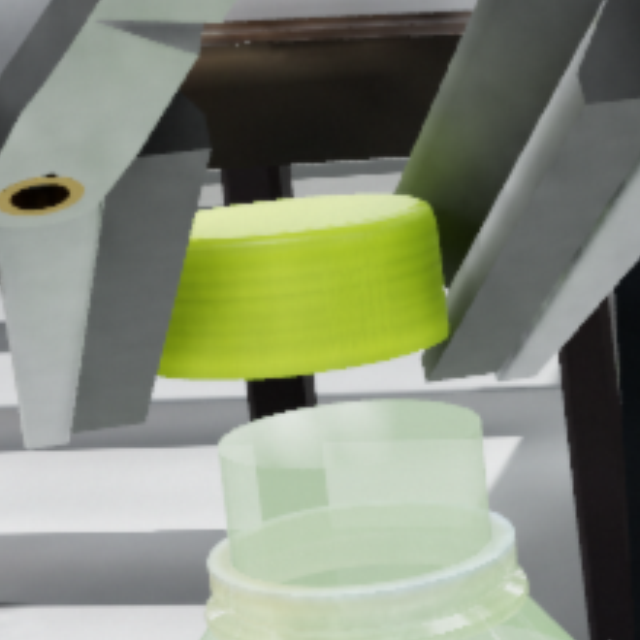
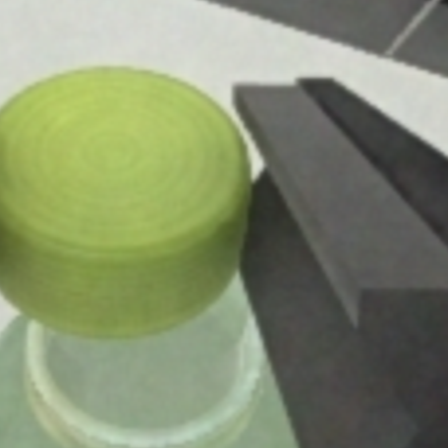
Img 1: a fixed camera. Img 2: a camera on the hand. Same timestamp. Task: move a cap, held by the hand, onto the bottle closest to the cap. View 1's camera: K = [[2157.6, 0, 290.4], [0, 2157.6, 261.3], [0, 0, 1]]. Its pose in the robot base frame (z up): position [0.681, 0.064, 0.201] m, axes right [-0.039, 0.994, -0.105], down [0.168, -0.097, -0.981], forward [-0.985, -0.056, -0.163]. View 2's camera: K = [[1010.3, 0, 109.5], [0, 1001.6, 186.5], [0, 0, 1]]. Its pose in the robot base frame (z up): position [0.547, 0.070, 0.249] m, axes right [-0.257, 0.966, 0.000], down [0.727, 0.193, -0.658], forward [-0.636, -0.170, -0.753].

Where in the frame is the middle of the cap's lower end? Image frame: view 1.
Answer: (292, 346)

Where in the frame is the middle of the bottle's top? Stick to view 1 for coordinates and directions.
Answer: (348, 432)

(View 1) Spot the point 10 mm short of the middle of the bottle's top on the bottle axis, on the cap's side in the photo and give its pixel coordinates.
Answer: (338, 331)

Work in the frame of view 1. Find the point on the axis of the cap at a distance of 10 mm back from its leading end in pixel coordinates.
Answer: (281, 244)

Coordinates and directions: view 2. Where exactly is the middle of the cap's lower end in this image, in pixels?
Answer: (111, 230)

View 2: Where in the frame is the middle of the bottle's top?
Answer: (145, 289)

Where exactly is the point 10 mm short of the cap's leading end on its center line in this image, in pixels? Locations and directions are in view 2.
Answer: (111, 170)

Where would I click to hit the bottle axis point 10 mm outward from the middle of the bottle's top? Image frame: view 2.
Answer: (148, 237)

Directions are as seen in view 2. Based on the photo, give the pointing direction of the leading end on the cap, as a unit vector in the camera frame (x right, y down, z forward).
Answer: [0.00, 0.68, 0.73]

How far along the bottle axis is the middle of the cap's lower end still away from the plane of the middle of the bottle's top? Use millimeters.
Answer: 8.8 mm

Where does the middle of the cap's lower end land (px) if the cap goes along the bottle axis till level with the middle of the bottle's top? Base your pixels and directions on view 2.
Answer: (111, 275)

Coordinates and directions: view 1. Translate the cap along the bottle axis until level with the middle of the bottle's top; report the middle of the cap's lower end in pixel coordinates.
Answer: (302, 434)

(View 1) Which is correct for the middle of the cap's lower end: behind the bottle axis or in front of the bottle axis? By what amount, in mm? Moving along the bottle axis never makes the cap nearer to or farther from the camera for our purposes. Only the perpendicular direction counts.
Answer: Behind, 1.2 mm

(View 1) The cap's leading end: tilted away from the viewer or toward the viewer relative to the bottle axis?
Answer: Toward

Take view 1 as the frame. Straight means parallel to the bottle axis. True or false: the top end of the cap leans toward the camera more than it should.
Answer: False

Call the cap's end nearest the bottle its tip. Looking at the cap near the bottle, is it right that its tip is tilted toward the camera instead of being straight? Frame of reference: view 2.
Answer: Yes

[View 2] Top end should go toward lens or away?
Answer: toward
